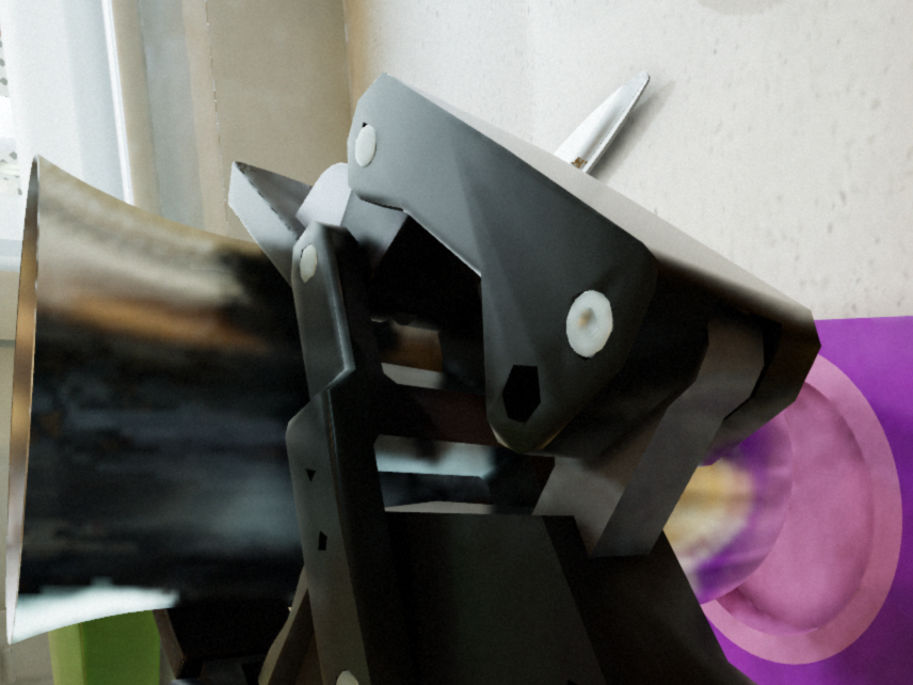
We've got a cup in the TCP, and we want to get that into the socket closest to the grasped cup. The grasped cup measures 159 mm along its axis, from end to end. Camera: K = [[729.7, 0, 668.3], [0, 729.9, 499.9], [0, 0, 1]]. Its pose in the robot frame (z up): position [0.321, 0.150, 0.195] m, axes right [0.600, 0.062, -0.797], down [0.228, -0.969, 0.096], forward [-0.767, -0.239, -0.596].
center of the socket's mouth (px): (761, 505)
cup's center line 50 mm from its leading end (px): (564, 464)
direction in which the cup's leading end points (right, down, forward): [0.72, 0.04, 0.69]
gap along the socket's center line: 22 mm
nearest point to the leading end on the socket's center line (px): (710, 512)

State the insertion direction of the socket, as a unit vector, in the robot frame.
[0.00, 0.00, -1.00]

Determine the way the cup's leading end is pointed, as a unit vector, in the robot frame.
[-0.09, -0.16, -0.98]

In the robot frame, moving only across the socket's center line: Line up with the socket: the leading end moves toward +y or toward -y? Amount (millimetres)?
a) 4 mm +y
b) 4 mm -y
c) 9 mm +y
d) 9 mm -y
d

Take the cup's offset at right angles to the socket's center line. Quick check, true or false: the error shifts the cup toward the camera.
False

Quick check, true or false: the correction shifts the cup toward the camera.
True

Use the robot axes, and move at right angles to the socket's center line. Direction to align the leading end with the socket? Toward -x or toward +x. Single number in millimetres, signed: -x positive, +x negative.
-8

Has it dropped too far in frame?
No

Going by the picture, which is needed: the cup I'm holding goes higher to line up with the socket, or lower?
lower

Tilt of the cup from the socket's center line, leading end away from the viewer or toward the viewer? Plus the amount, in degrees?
away, 7.7 deg

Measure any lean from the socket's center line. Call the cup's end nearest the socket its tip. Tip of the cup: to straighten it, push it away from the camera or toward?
Toward

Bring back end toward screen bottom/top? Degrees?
Toward screen bottom, 7.5°
